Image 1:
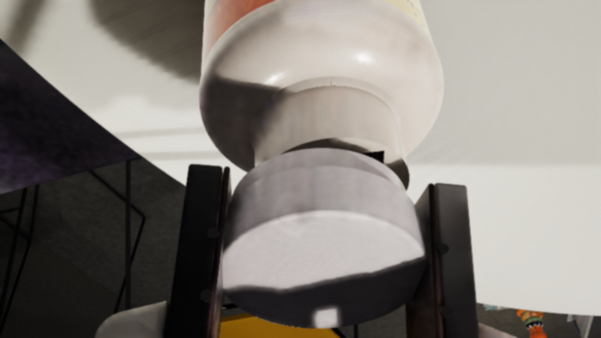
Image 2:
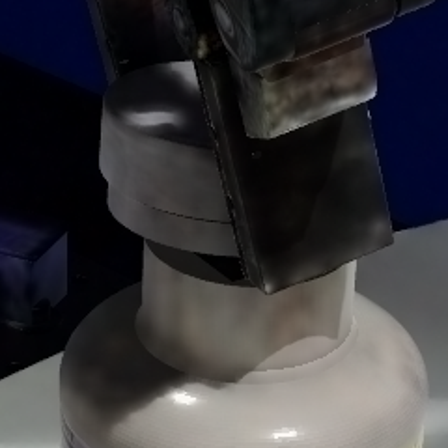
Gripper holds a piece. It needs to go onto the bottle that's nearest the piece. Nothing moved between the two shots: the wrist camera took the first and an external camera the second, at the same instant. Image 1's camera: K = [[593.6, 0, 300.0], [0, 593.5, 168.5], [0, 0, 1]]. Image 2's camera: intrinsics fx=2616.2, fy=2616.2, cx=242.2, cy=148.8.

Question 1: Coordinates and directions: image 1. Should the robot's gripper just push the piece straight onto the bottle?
No. Tilt the piece's rear end 3 deg right and 4 deg away from the camera, pivoting on its leading end. Move the piece 3.3 mm right and 1.9 mm towards the camera. Then push it straight on.
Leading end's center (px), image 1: (319, 210)
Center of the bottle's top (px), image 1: (332, 188)
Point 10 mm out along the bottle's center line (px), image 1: (338, 229)
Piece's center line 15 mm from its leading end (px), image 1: (321, 272)
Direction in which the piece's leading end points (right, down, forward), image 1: [-0.01, -0.73, 0.68]
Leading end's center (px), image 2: (228, 206)
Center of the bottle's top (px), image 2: (251, 234)
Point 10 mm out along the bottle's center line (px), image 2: (253, 174)
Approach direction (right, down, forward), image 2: [-0.04, 0.89, 0.45]
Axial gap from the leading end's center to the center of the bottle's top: 3.7 mm
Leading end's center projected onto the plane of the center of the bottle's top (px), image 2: (228, 228)
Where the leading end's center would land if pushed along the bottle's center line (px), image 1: (317, 195)
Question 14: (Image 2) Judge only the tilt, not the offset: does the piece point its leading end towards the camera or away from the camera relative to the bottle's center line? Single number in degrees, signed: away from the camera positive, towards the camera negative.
-5
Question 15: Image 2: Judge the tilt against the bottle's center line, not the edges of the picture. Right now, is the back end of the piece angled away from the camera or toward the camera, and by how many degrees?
Away from the camera, 5 degrees
